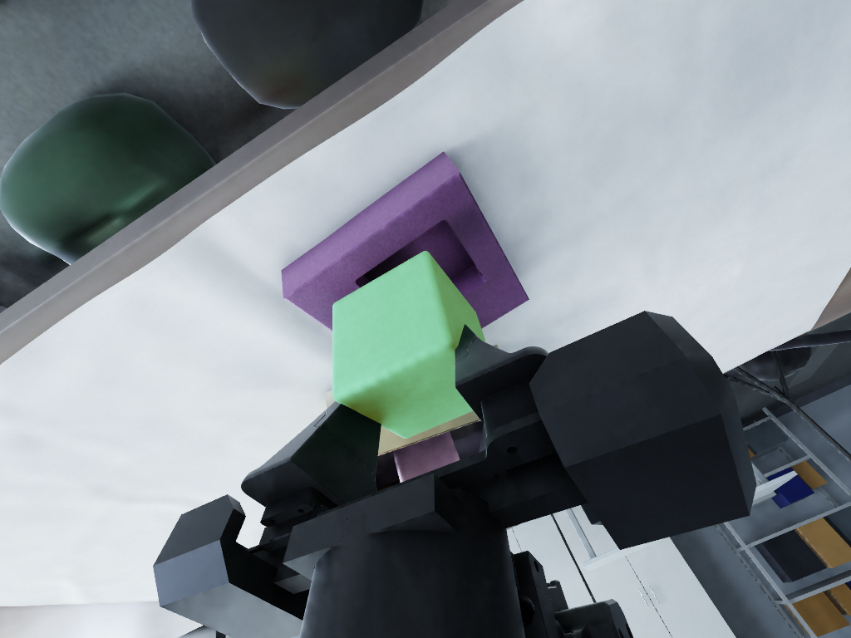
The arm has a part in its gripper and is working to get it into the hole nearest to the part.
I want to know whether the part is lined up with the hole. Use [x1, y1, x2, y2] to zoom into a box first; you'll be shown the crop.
[270, 160, 640, 530]
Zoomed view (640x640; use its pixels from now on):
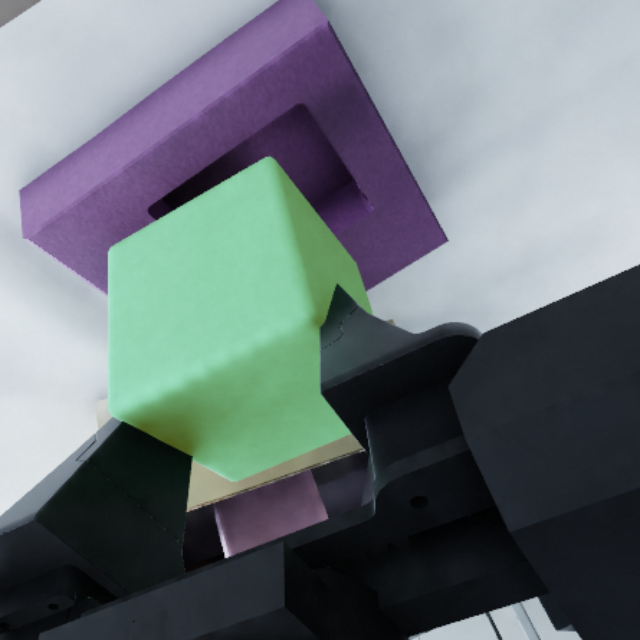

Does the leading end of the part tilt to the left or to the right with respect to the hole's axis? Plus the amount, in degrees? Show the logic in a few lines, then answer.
Leading end at (238, 254)
50 mm back along its center line: (261, 384)
If it were straight, that would be at (285, 377)
The difference has a component of 24.9 px to the left
At about 3.6 px/mm, that's 24.9 / 3.6 = 6.9 mm
Its back end leans asin(6.9 / 50) = 8° that way, so its leading end points to the right
So: Right, 8 deg

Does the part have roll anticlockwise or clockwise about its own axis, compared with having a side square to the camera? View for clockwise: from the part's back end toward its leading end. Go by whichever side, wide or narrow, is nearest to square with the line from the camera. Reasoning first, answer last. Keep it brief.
Across its leading end, its midline runs from (165, 294) to (317, 212)
Square to the camera, that would run from (148, 270) to (327, 239)
So it's rolled about 26° anticlockwise
So: Anticlockwise

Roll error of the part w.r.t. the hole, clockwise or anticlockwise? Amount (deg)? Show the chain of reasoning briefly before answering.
Across its leading end, its midline runs from (165, 294) to (317, 212)
Matched to the hole, that would run from (164, 293) to (317, 212)
So it's rolled about 1° anticlockwise
So: Anticlockwise, 1 deg
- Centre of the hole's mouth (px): (267, 210)
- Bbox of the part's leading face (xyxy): [106, 151, 356, 333]
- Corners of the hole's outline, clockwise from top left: (144, 210), (302, 100), (375, 210), (241, 296)
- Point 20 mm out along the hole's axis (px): (285, 248)
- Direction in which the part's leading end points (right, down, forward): [-0.16, -0.74, 0.66]
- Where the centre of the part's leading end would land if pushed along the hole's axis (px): (225, 220)
